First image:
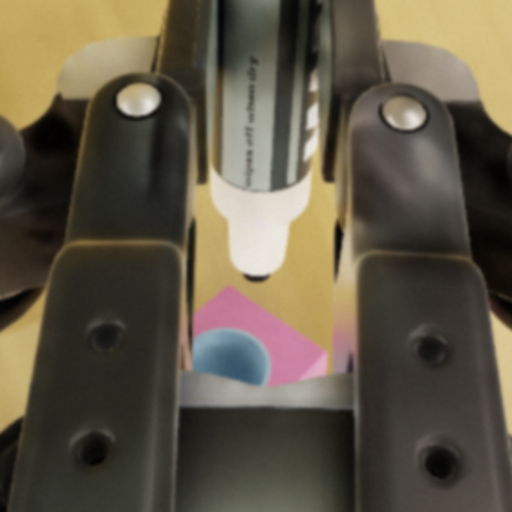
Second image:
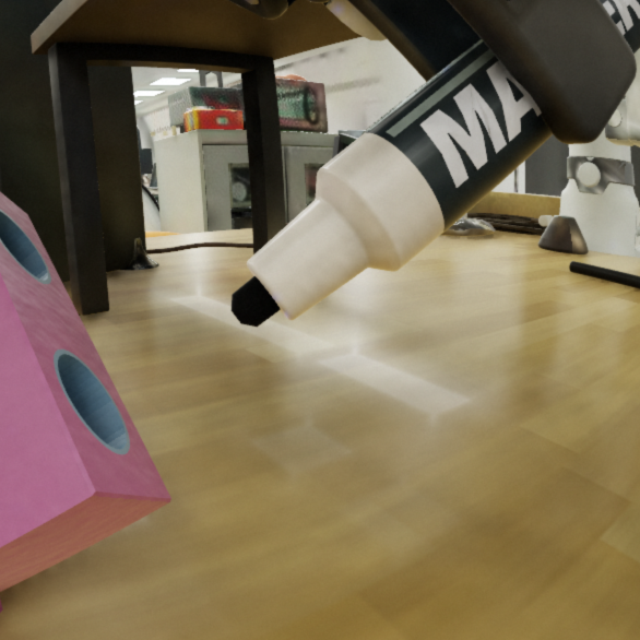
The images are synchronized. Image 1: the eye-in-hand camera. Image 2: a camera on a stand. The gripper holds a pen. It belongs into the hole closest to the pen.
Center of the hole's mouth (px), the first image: (223, 365)
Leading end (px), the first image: (256, 275)
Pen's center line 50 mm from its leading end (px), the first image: (266, 70)
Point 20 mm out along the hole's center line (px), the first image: (224, 297)
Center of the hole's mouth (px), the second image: (93, 400)
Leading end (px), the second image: (236, 317)
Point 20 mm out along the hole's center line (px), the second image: (197, 330)
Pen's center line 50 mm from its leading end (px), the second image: (481, 117)
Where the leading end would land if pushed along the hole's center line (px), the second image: (88, 415)
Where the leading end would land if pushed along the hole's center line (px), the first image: (253, 366)
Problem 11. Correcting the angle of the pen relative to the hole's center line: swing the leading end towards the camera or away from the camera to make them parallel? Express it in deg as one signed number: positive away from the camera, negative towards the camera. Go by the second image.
-1
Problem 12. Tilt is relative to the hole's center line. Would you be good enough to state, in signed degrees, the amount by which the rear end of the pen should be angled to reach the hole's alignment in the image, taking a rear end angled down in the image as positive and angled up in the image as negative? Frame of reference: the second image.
+4°
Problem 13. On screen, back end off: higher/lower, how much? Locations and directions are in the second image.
Higher, 4°
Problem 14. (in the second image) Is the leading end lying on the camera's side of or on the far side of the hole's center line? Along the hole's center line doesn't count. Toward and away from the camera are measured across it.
Camera's side
